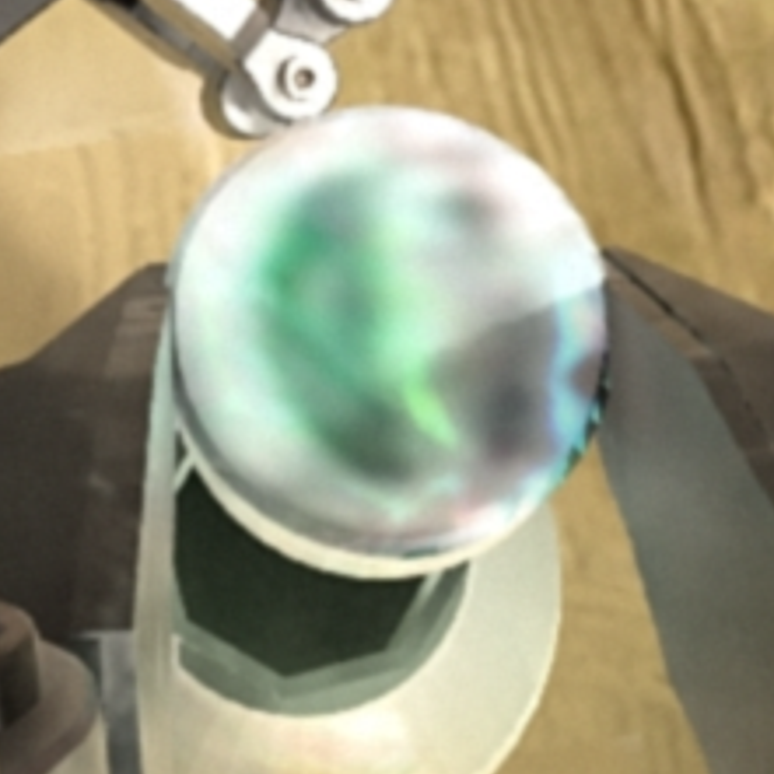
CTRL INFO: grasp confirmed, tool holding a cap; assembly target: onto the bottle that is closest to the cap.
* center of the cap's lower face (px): (376, 369)
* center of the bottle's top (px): (306, 527)
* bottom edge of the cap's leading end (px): (378, 579)
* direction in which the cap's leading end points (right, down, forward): [0.00, 0.21, 0.98]
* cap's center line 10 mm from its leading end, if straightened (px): (389, 346)
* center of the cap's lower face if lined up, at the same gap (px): (309, 523)
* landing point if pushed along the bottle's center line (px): (371, 377)
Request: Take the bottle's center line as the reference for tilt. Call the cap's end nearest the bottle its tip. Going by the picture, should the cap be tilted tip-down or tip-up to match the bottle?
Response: tip-up
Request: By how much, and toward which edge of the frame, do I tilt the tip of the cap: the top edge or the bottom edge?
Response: 3° toward the top edge
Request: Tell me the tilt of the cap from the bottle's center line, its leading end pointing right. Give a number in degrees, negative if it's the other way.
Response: +1
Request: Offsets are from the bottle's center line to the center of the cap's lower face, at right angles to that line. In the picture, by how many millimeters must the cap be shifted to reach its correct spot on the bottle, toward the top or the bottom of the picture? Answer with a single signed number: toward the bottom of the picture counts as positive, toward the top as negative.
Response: +11.2 mm
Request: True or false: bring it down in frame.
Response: True
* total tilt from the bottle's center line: 3°
